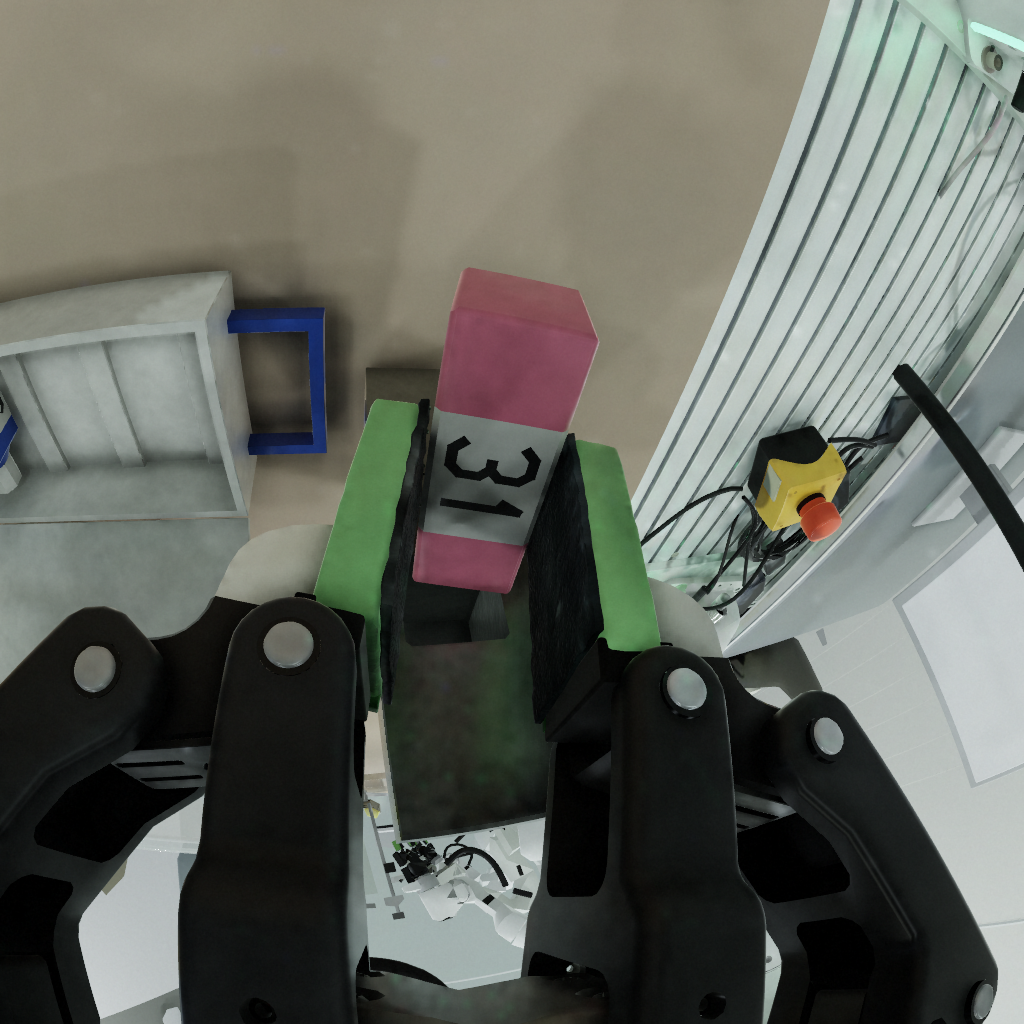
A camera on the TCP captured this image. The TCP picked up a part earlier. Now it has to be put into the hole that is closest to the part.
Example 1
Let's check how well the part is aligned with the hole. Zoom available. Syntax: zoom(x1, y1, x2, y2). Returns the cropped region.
zoom(110, 210, 590, 690)
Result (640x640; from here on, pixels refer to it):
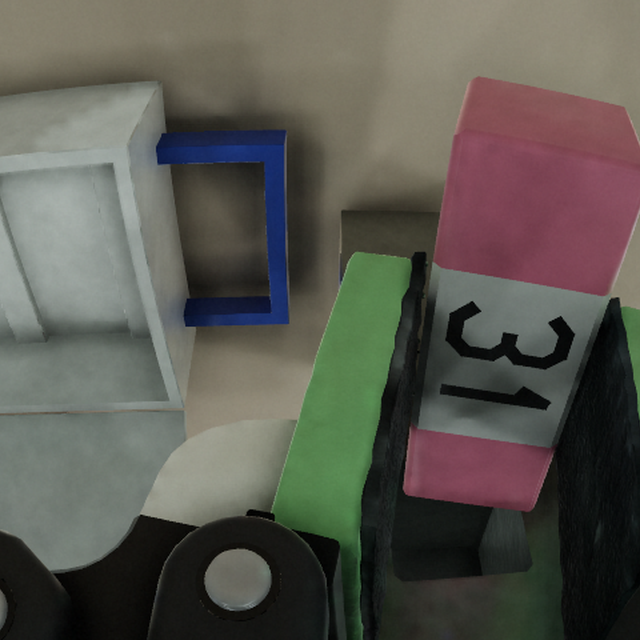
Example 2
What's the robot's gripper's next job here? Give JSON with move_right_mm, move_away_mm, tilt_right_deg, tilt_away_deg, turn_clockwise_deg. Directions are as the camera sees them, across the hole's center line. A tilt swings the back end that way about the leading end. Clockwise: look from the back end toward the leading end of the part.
{"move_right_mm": 0.0, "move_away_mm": -8.7, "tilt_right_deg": 2, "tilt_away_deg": -6, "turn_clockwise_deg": -13}
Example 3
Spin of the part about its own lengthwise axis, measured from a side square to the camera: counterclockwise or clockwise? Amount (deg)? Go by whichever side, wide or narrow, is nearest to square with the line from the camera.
counterclockwise, 6.5°
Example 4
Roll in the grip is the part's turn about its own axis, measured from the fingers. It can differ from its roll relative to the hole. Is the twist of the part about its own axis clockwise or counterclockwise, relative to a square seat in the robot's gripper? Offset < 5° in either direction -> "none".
none
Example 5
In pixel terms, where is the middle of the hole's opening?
[455, 515]
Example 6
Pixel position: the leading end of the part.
[471, 457]
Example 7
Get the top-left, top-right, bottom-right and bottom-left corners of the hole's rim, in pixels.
[382, 460], [508, 455], [534, 570], [395, 582]
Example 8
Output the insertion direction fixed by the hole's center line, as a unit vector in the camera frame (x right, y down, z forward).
[-0.23, 0.62, 0.75]
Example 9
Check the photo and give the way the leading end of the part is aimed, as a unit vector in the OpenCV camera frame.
[-0.22, 0.70, 0.68]
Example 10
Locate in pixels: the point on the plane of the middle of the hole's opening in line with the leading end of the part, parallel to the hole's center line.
[468, 468]
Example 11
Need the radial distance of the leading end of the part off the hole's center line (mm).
9 mm
